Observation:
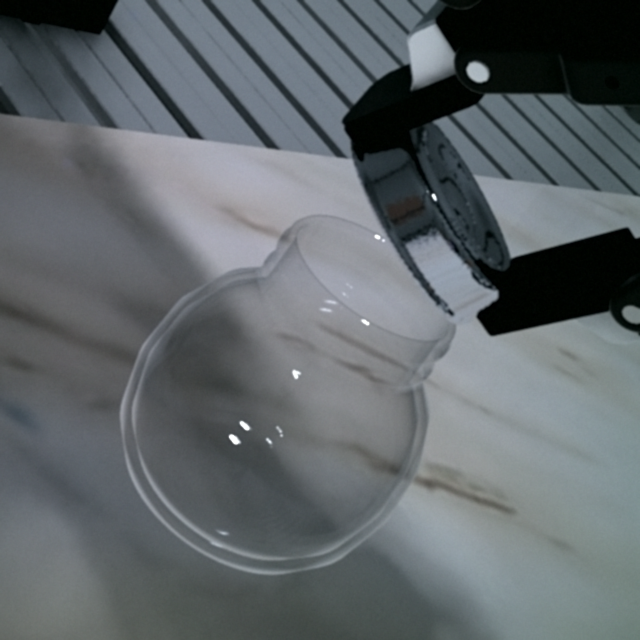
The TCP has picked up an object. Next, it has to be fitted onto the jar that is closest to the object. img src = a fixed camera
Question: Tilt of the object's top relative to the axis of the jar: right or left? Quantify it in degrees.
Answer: Right, 24.4 degrees
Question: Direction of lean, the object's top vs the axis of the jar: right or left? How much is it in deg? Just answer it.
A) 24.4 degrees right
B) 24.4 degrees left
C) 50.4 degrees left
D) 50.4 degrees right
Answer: A
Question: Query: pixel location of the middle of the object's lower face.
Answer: (410, 227)
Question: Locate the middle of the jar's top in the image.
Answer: (375, 277)
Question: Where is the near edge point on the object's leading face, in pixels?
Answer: (396, 257)
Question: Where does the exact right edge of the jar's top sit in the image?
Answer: (457, 335)
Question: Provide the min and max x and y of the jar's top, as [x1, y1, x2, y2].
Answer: [290, 212, 458, 345]
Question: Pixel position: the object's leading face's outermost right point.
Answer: (467, 321)
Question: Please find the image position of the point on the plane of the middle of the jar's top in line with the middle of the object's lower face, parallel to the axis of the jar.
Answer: (375, 277)
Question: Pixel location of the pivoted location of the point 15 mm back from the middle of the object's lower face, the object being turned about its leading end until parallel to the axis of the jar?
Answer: (445, 177)
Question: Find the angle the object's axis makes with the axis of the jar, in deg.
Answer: 25.4 degrees
